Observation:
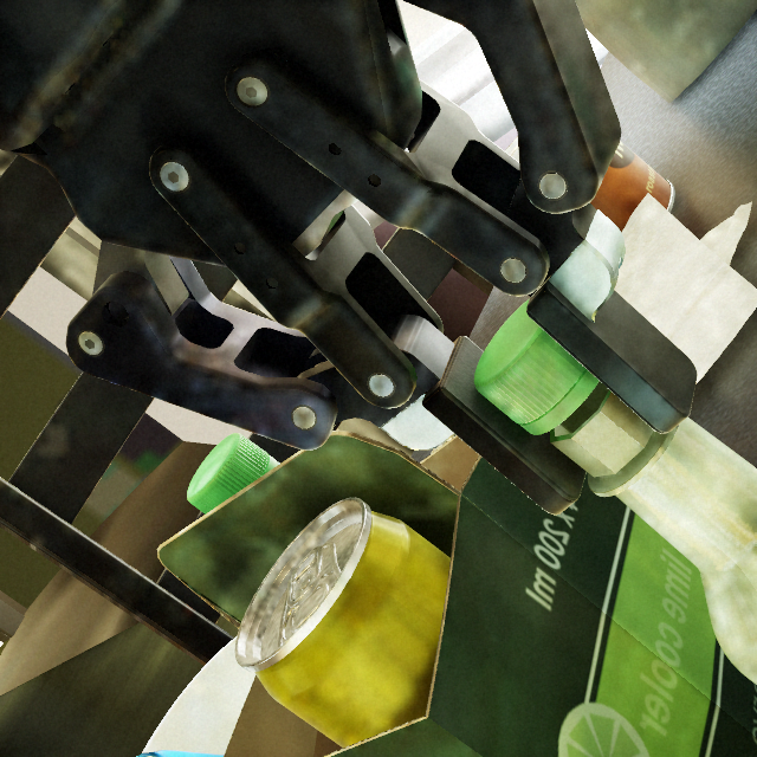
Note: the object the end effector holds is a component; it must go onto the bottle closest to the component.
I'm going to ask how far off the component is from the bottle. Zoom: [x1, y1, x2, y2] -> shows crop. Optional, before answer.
[480, 310, 650, 480]
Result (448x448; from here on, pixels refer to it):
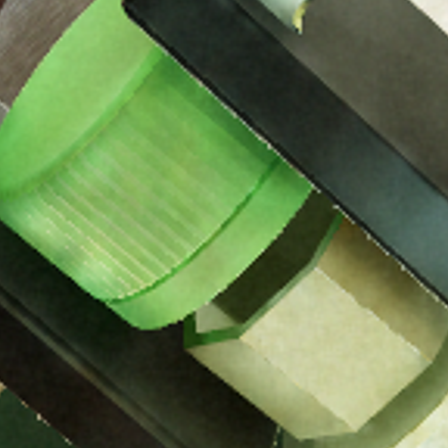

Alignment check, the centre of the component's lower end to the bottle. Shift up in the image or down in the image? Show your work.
Leading end at (241, 193), bottle at (271, 239)
Gap along the axis ≈ 3.6 mm
Pushed straight on, it lands at (275, 221)
Its miss has a component of 16.7 px up in the image
Scale that way ≈ 13.08 px/mm
Offset = 16.7 / 13.08 = 1.3 mm
Answer: Down

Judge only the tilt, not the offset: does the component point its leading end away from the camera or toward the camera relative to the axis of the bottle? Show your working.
If it were straight, the component would be seen about 69° from end-on
It's seen about 72° from end-on
Its rear end leans 72 - 69 = 3° away from the camera, so its leading end points toward the camera
Answer: Toward

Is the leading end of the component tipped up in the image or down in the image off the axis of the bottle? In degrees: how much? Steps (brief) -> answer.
Leading end at (241, 193)
10 mm back along its center line: (144, 114)
If it were straight, that would be at (145, 115)
The difference has a component of 0.1 px up in the image
At about 13.19 px/mm, that's 0.1 / 13.19 = 0.0 mm
Its rear end leans asin(0.0 / 10) = 0° that way
Answer: 0°
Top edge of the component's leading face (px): (350, 61)
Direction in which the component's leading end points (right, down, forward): [0.76, 0.60, 0.23]
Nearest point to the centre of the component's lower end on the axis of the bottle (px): (236, 211)
